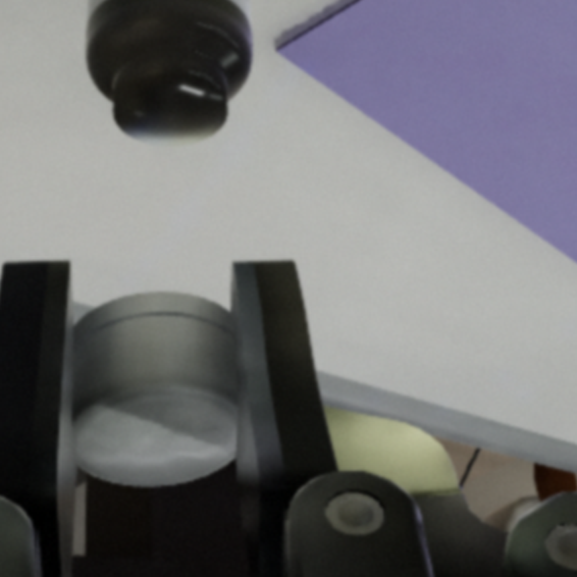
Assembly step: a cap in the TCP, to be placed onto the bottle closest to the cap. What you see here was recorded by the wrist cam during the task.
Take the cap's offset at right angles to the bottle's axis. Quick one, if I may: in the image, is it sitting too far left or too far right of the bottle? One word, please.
left
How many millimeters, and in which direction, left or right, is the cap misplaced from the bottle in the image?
2 mm, left
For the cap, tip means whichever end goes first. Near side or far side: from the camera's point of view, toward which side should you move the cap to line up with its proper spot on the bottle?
Far side
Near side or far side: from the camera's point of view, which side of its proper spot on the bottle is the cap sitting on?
Near side
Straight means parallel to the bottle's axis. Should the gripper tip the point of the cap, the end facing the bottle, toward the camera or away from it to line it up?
Toward the camera
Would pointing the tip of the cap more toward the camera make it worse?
No
